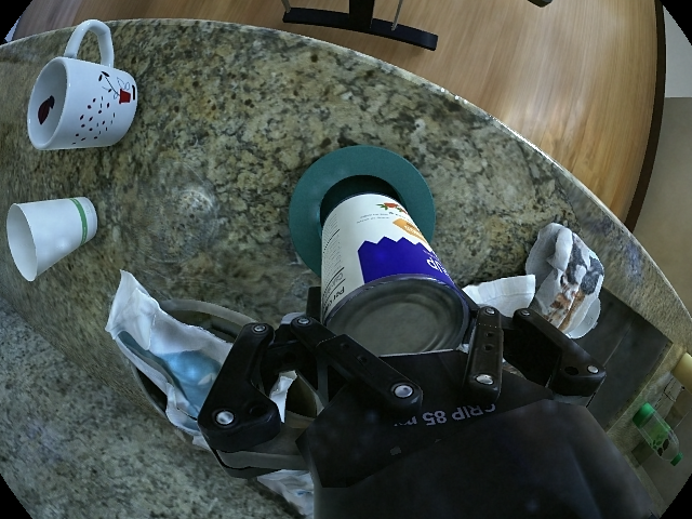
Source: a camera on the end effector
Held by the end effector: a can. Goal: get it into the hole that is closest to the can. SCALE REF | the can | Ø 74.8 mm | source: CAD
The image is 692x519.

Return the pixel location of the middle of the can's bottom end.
(367, 236)
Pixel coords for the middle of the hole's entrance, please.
(362, 221)
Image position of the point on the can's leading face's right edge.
(412, 234)
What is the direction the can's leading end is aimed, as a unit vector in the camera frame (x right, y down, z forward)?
[-0.07, -0.52, 0.85]
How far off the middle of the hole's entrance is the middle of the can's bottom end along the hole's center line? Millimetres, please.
Hard to tell from nearly end-on: probably 0 to 25 mm. A look from the side would settle it.
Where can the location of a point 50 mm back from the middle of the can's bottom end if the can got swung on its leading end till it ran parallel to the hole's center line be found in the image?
(372, 256)
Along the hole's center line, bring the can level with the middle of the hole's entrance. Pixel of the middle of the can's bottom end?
(367, 233)
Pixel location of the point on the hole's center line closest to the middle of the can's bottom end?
(363, 223)
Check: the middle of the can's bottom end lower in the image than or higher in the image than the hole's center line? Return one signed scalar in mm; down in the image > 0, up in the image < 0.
10
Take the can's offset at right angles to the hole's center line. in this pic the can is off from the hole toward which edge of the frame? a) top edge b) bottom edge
b
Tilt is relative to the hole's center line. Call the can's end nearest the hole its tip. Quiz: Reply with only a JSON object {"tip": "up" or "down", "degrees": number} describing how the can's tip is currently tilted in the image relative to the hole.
{"tip": "up", "degrees": 12}
